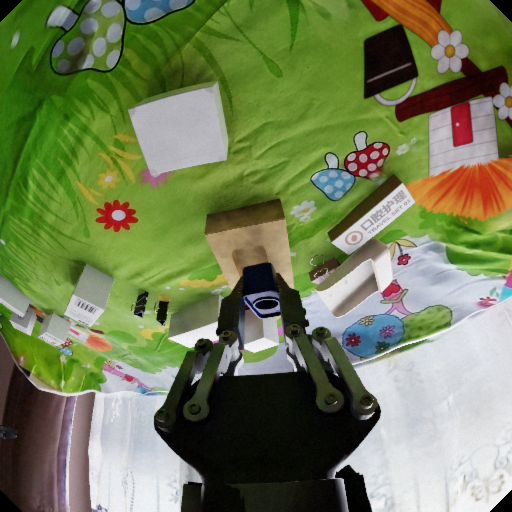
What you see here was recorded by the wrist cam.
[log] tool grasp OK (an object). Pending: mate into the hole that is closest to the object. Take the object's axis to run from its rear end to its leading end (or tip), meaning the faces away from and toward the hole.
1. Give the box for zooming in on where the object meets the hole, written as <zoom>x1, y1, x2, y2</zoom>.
<zoom>190, 220, 310, 340</zoom>
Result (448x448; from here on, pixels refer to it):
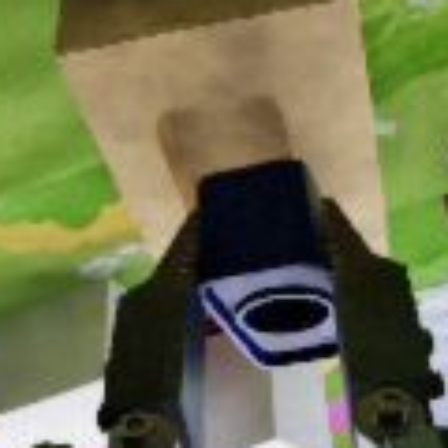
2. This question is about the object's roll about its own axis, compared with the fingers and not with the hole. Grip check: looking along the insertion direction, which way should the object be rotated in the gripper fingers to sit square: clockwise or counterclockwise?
Clockwise
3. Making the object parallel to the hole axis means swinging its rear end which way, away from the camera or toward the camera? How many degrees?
Toward, 6°
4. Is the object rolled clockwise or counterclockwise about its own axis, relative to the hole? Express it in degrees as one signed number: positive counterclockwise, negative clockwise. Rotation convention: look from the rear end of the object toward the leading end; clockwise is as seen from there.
6
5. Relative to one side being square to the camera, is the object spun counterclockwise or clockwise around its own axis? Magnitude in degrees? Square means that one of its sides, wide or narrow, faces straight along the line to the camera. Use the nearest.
Counterclockwise, 13°
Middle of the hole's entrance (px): [236, 179]
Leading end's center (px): [276, 217]
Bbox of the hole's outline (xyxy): [147, 90, 311, 251]
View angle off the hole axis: 50°
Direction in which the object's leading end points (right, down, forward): [-0.06, -0.80, 0.59]
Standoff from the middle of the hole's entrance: 12 mm
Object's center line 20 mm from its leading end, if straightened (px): [285, 296]
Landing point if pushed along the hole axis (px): [272, 175]
